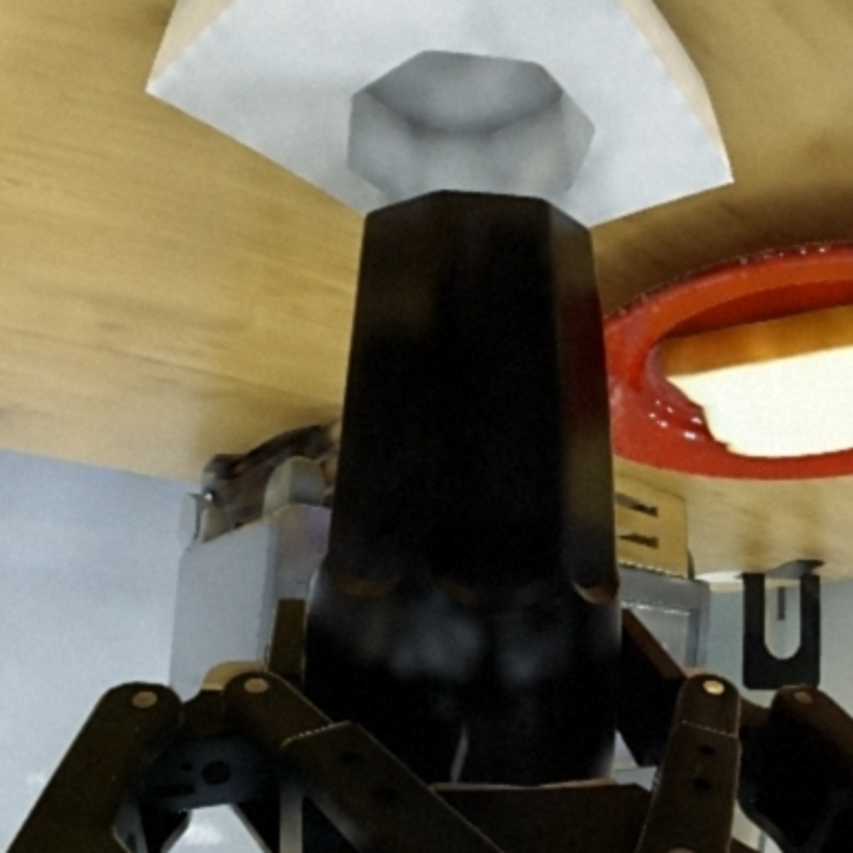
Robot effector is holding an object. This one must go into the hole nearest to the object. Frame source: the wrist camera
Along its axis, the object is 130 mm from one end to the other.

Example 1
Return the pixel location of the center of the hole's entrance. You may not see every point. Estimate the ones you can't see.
(466, 144)
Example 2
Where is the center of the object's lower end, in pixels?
(473, 232)
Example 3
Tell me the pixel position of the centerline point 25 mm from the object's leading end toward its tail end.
(474, 336)
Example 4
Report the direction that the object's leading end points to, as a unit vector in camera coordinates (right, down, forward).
[0.03, -0.99, -0.12]
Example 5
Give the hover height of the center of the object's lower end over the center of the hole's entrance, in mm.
19.6 mm
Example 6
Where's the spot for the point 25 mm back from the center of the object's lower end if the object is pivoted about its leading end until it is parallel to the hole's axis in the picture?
(475, 325)
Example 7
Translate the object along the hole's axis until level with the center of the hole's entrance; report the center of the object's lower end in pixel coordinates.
(472, 170)
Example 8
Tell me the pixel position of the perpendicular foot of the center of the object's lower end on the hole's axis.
(468, 207)
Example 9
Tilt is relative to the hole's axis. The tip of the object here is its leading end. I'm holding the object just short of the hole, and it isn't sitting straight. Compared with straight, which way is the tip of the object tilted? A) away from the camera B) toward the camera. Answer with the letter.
B
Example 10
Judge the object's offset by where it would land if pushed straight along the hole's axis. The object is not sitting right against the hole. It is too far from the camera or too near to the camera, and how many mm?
Too far from the camera, by 9.5 mm.
